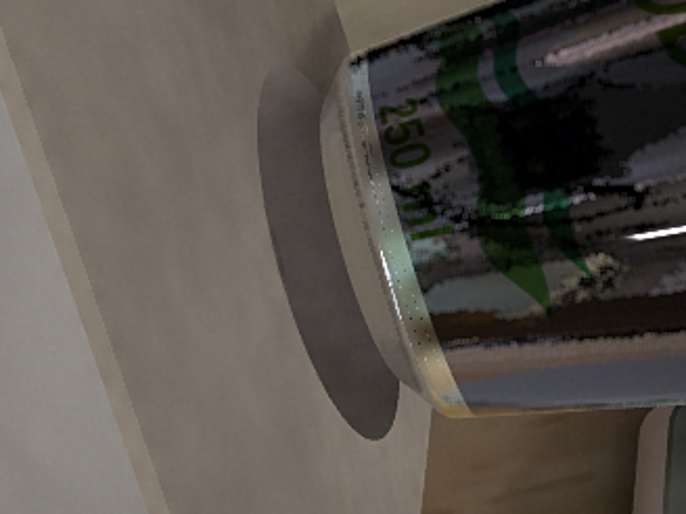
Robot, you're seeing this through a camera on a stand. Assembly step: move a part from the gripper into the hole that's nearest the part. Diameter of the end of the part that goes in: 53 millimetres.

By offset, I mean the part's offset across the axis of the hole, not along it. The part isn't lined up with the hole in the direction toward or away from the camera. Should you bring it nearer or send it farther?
Nearer
